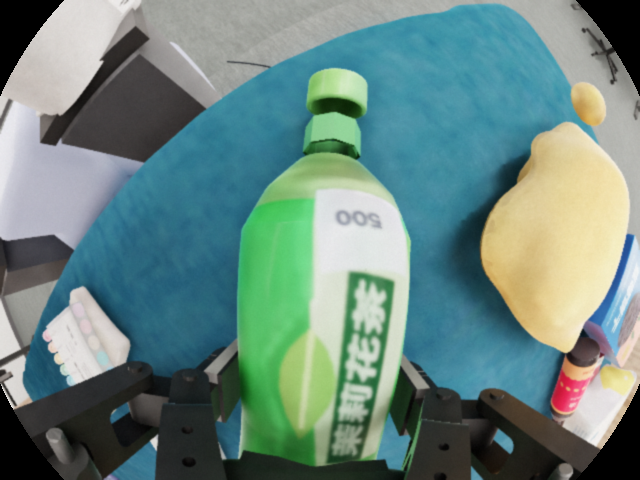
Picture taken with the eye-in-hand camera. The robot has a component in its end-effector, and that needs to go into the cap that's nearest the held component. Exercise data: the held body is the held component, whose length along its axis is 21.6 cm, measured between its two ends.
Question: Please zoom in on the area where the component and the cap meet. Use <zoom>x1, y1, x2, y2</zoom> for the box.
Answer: <zoom>190, 50, 490, 350</zoom>
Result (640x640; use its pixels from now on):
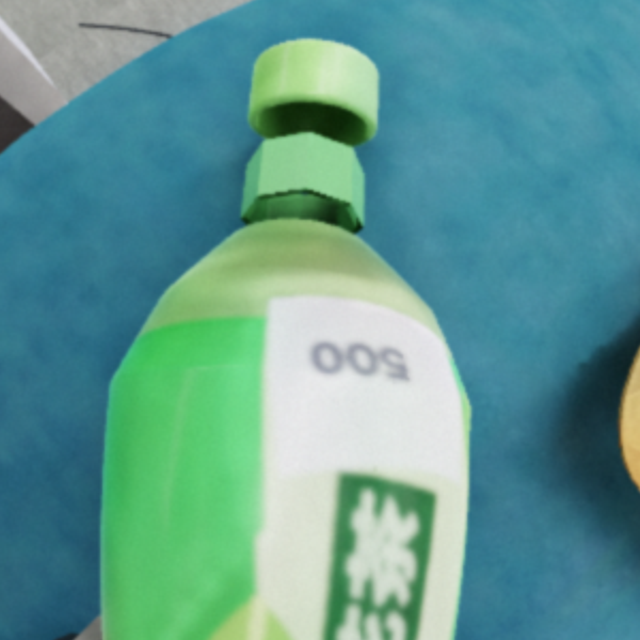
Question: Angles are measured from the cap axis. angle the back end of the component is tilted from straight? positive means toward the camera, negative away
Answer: +15°
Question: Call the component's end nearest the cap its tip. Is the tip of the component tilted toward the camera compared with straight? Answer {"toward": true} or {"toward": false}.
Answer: {"toward": false}
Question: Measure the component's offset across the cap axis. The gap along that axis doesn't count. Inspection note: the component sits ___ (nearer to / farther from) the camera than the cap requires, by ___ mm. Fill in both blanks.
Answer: Nearer to, 5.7 mm
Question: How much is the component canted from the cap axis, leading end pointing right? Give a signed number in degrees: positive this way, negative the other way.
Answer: -1
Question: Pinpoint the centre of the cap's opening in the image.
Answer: (312, 127)
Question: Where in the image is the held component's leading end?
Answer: (305, 168)
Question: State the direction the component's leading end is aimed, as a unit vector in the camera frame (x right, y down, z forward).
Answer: [0.08, -0.98, 0.16]
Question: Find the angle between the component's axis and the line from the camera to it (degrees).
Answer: 54
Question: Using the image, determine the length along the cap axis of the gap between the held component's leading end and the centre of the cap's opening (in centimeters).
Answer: 1.31
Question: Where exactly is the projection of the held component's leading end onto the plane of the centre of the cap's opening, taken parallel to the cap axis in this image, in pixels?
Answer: (310, 116)
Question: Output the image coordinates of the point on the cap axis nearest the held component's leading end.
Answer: (307, 176)
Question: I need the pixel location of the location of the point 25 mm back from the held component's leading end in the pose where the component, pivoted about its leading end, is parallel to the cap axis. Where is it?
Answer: (295, 276)
